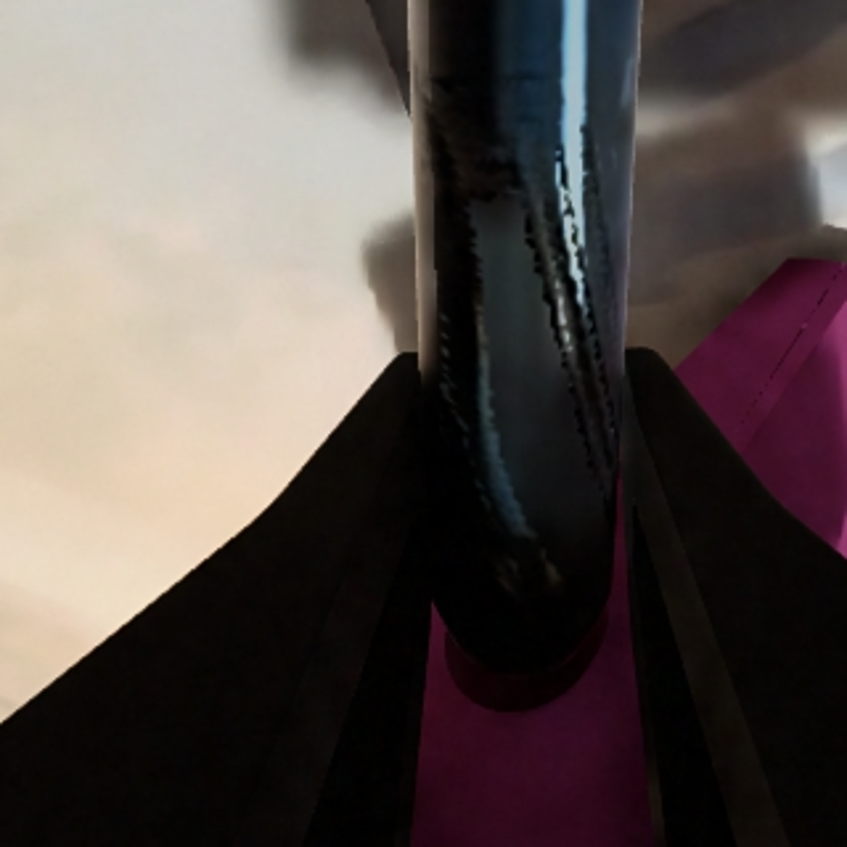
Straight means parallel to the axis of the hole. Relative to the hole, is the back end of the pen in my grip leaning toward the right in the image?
Yes
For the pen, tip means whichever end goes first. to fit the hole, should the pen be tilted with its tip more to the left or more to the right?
right
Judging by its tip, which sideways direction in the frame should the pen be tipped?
Right
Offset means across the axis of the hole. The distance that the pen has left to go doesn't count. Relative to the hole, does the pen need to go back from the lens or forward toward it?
Back from the lens, 12 mm.
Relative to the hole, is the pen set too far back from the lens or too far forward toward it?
Too far forward toward the lens, 12 mm.
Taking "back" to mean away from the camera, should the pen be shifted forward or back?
back
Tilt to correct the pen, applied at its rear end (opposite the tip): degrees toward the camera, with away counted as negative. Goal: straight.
3°
